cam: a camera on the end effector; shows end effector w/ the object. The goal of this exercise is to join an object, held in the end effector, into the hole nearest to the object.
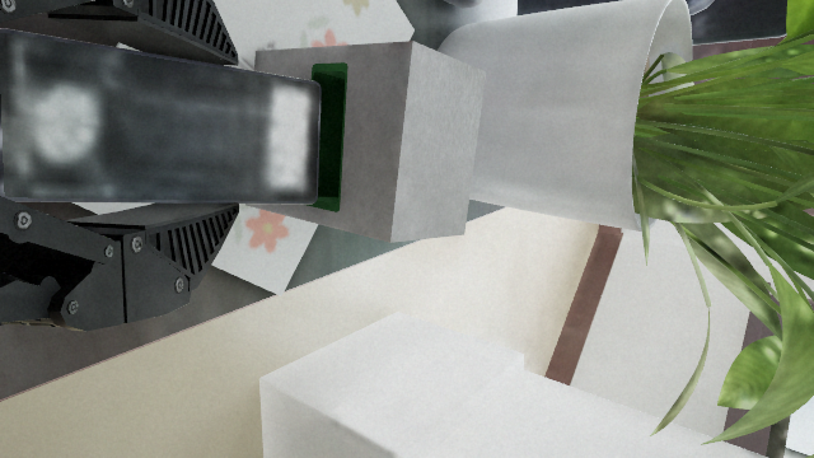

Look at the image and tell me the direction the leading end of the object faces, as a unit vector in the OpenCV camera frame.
[0.80, -0.02, 0.59]
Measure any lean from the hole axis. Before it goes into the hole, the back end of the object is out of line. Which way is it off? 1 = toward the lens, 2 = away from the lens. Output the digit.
2
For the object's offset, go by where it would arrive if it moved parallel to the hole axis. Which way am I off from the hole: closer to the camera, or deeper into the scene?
Deeper into the scene.
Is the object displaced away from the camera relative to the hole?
Yes
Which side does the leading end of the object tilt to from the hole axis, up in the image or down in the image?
Up
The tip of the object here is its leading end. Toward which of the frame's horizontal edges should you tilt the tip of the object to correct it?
Toward the bottom edge
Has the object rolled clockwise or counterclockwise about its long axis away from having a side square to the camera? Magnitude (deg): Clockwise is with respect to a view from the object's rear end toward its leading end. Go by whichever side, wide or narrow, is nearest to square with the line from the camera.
0 deg
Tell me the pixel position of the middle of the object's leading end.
[312, 143]
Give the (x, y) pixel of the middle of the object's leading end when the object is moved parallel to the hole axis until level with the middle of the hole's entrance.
[319, 144]
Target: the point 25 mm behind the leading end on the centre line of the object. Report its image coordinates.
[258, 138]
